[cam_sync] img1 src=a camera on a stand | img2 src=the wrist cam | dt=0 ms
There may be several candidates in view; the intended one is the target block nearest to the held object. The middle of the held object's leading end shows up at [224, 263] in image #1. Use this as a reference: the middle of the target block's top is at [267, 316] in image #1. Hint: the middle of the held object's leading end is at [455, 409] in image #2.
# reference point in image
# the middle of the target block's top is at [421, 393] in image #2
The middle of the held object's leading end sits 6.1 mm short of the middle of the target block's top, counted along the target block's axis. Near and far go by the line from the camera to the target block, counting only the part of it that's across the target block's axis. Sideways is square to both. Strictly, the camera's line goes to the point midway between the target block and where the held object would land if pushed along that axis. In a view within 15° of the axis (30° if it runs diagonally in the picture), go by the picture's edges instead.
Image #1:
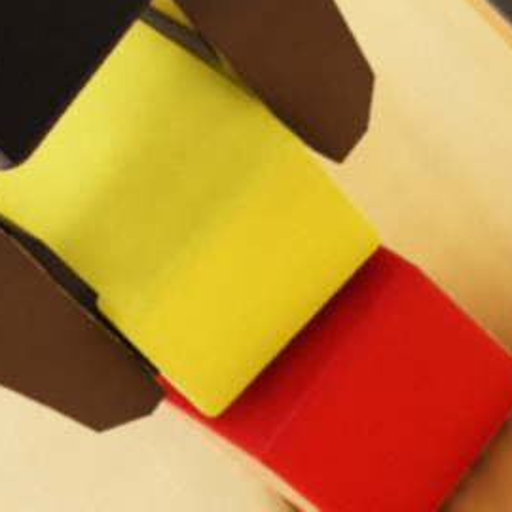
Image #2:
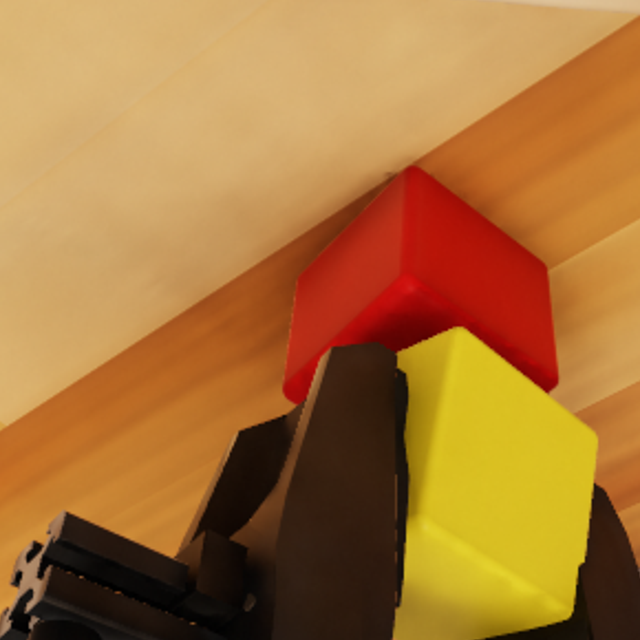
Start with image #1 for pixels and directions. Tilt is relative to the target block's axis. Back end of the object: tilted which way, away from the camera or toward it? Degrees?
Toward the camera, 15.4°
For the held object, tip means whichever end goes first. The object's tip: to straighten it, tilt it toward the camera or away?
Toward, by 15.4°.
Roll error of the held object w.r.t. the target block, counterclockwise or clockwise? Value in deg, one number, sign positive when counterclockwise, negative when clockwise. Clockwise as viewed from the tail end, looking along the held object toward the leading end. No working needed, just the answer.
-6.1
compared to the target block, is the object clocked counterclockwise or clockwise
clockwise
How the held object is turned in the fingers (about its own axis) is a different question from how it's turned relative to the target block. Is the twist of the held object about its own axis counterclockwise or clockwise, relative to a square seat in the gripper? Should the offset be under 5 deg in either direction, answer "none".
clockwise
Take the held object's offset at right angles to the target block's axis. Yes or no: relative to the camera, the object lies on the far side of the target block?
Yes
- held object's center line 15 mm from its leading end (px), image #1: [178, 213]
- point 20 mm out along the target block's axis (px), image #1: [175, 233]
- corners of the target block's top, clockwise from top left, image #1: [271, 176], [415, 263], [263, 462], [123, 368]
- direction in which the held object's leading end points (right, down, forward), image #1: [0.37, 0.42, 0.83]
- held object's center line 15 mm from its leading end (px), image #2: [438, 502]
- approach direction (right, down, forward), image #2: [-0.04, -0.77, 0.64]
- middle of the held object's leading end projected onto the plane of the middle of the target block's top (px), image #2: [454, 380]
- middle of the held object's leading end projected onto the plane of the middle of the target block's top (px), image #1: [251, 288]
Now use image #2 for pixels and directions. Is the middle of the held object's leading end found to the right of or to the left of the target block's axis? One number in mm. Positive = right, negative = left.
4.9
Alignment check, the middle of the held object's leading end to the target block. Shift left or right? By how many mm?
left, 4.9 mm
